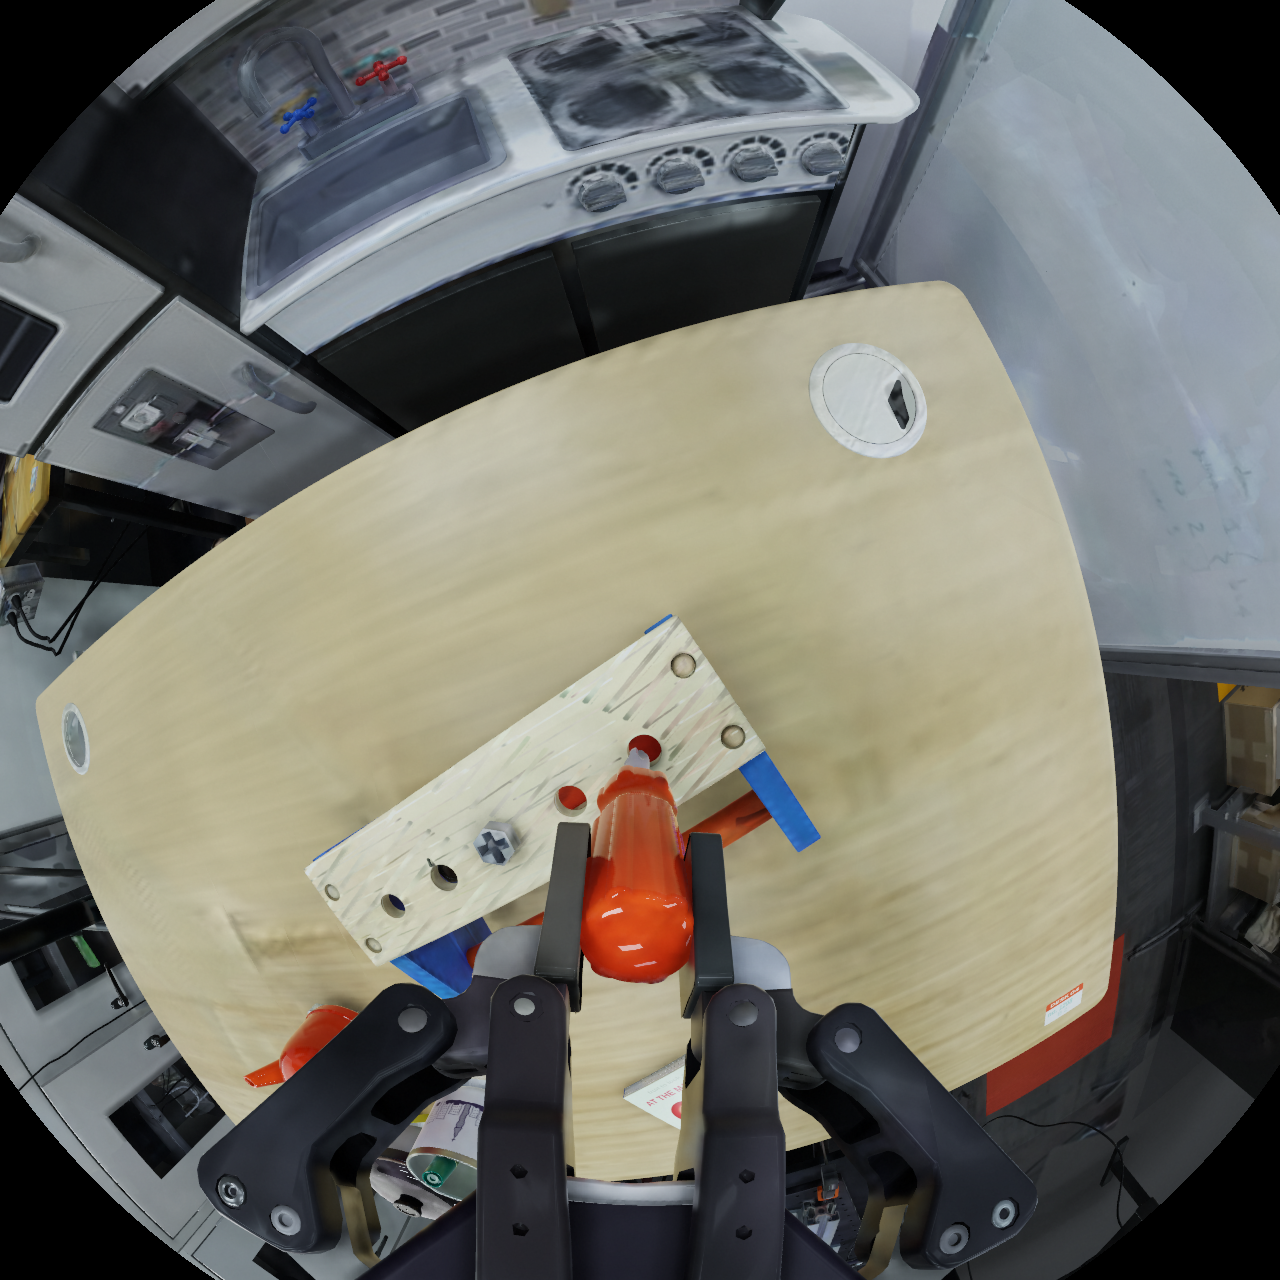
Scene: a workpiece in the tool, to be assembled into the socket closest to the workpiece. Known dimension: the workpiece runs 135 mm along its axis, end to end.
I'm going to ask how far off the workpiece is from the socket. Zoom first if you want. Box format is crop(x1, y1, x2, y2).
crop(590, 710, 690, 810)
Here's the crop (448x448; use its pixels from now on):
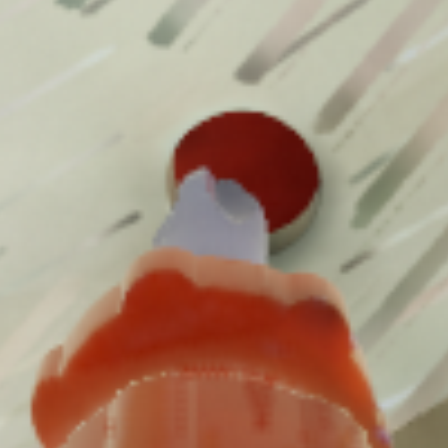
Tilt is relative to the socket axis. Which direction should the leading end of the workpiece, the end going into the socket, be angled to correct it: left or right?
right
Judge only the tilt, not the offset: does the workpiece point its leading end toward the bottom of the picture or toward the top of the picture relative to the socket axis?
up
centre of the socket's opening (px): [242, 185]
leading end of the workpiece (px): [208, 192]
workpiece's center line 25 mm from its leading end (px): [210, 274]
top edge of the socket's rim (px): [242, 110]
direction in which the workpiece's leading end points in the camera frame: [-0.01, -0.07, 1.00]
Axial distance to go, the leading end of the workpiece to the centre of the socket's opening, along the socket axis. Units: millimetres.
Hard to tell when looking along the axis: roughly 0 to 14 mm. A side view would settle it.
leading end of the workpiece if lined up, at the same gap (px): [241, 189]
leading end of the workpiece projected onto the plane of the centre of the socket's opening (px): [210, 188]
